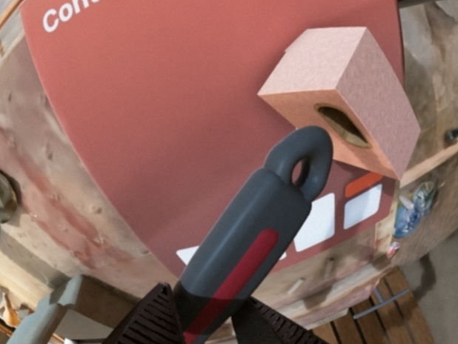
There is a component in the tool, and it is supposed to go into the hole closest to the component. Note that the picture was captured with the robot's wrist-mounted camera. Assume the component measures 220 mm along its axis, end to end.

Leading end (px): (323, 129)
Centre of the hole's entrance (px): (344, 127)
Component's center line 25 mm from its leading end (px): (290, 181)
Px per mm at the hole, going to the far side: 0.9
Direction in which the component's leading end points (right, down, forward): [0.56, -0.82, 0.10]
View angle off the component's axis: 66.0°
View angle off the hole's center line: 67.9°
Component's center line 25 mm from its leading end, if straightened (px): (291, 182)
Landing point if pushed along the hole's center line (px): (329, 118)

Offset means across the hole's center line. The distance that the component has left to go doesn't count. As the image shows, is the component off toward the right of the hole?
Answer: No

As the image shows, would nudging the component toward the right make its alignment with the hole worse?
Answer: No

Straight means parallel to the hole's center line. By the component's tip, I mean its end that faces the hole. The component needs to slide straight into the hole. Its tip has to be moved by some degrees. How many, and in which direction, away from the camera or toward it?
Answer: 5.1 degrees, toward the camera.

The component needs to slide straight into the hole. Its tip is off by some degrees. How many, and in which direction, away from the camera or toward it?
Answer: 5.1 degrees, away from the camera.
